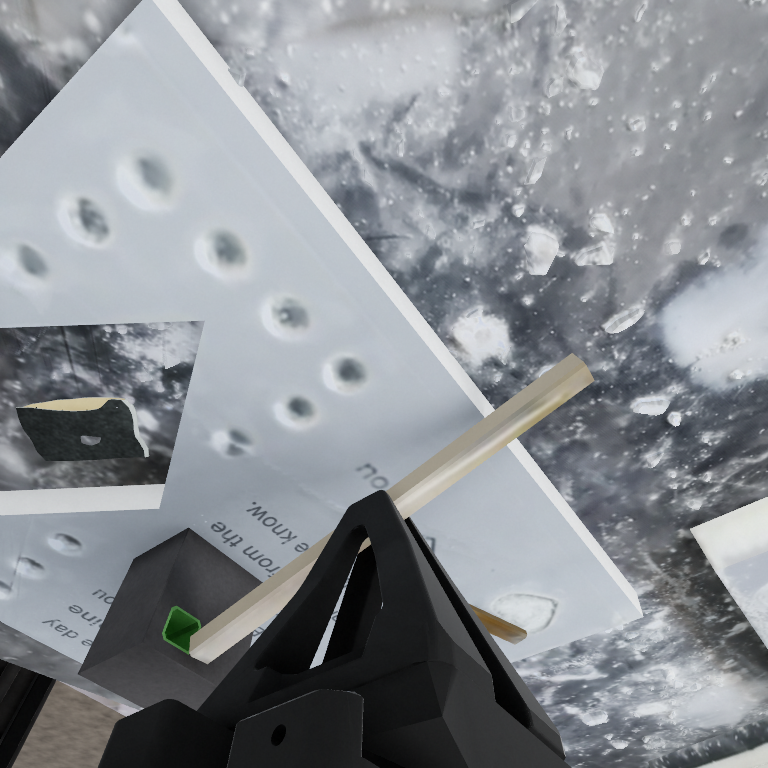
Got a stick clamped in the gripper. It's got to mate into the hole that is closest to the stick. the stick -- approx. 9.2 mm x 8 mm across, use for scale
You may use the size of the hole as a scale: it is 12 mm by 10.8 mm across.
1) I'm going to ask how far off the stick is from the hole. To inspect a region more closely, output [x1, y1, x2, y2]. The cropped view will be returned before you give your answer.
[150, 570, 310, 730]
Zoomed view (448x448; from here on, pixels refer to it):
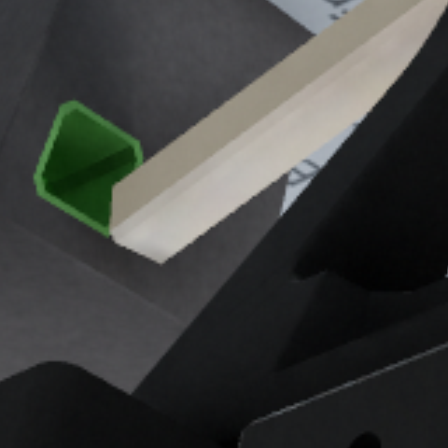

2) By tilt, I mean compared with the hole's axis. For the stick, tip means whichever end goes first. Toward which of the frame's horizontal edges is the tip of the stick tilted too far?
Toward the bottom edge

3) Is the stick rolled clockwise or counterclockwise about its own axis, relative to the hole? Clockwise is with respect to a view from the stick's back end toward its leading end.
Counterclockwise

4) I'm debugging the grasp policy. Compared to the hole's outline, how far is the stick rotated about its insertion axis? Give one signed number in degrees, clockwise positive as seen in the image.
-5.8°

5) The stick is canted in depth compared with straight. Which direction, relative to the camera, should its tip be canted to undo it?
Away from the camera

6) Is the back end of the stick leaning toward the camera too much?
No

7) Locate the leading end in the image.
(139,223)

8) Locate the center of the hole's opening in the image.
(90,167)

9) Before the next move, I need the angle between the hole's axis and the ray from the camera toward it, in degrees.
42.1 degrees

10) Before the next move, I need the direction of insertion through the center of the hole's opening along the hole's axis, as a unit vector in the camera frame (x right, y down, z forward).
[-0.81, 0.48, 0.33]

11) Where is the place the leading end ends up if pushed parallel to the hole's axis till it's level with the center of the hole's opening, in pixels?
(115,234)

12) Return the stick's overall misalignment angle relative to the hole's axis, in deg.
15.1 degrees
